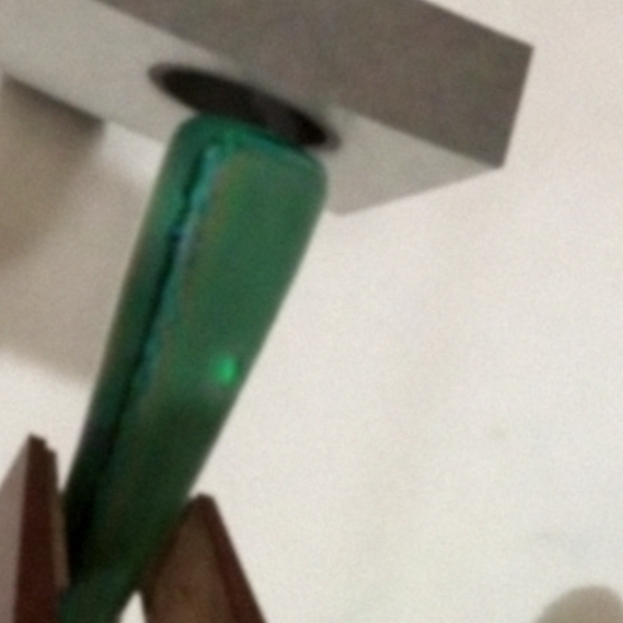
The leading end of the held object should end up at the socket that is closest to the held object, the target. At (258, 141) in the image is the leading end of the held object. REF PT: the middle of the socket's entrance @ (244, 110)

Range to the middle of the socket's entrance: 20.6 cm
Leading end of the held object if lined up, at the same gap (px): (231, 142)
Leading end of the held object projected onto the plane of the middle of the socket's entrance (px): (271, 108)
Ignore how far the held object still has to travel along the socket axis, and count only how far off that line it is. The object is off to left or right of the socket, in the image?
Right
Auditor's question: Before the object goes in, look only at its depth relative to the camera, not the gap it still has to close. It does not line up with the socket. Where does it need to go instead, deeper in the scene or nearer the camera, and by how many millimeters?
Deeper in the scene, 8.0 mm
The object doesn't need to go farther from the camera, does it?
Yes, it does.
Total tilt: 0°
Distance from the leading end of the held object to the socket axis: 9.3 mm
